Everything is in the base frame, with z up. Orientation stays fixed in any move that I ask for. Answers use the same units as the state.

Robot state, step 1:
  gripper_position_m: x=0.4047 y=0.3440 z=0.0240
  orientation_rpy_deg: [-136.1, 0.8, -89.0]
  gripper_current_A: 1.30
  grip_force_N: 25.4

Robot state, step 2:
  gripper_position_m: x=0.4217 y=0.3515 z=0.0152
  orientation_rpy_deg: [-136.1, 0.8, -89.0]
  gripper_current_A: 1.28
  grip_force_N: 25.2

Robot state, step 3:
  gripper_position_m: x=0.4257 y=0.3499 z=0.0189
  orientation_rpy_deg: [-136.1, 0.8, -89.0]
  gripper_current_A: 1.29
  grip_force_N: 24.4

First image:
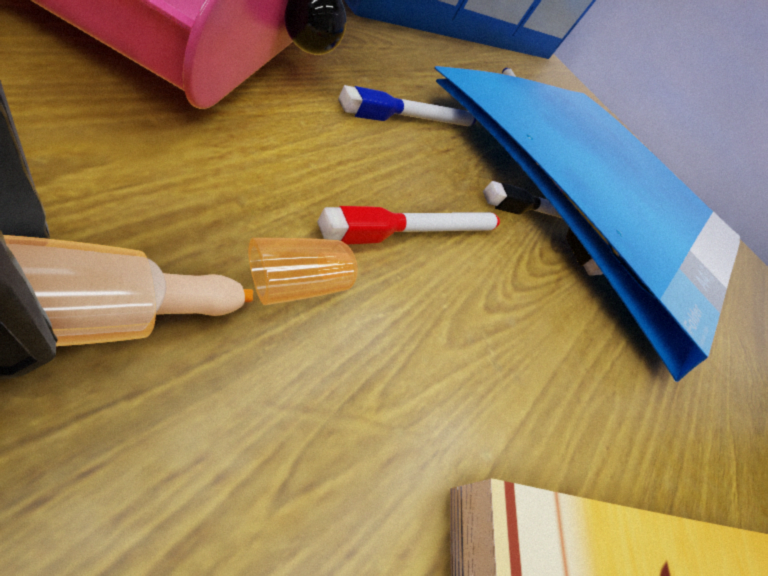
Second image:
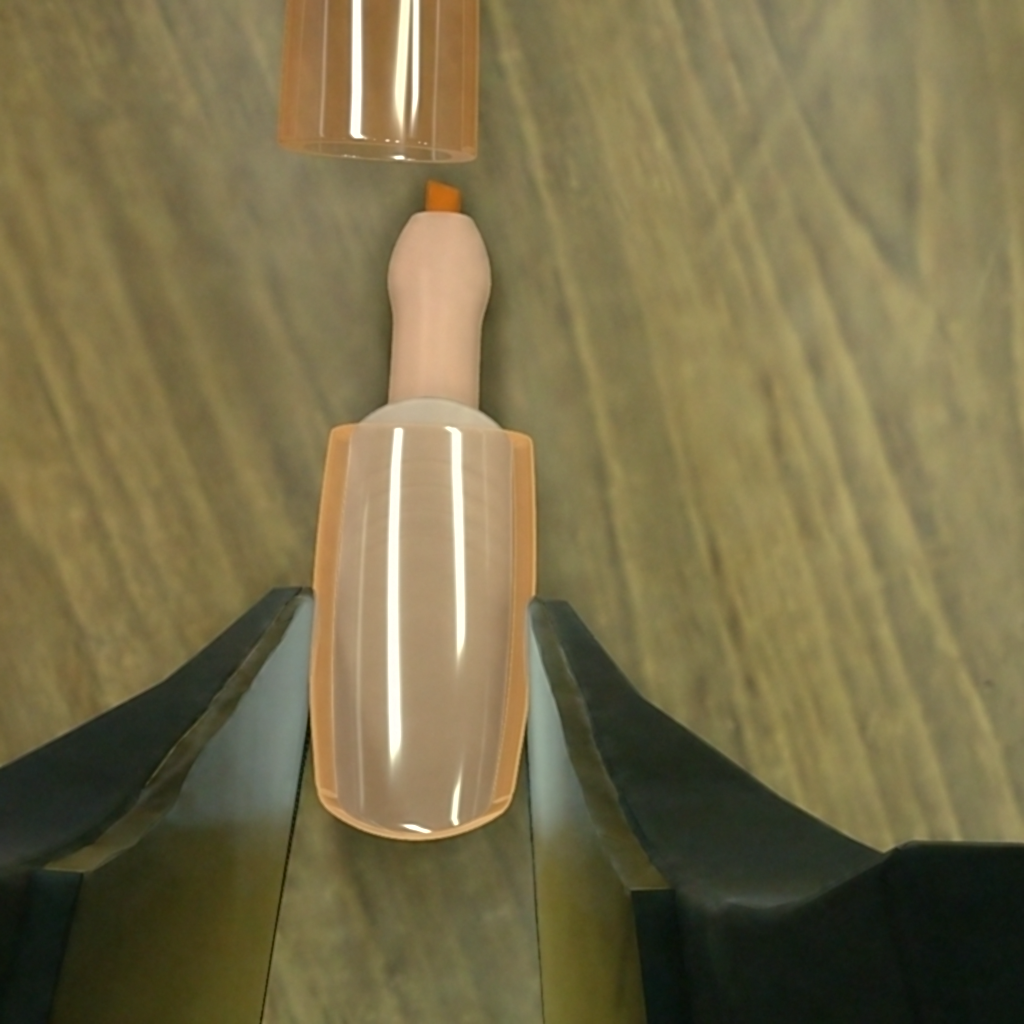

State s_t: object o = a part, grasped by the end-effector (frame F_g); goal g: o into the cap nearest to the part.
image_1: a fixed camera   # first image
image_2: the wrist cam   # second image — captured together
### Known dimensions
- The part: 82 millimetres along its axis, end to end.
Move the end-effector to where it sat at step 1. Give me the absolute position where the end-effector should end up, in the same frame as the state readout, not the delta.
x=0.4047 y=0.3440 z=0.0240
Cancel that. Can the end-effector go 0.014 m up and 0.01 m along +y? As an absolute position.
x=0.4257 y=0.3599 z=0.0329
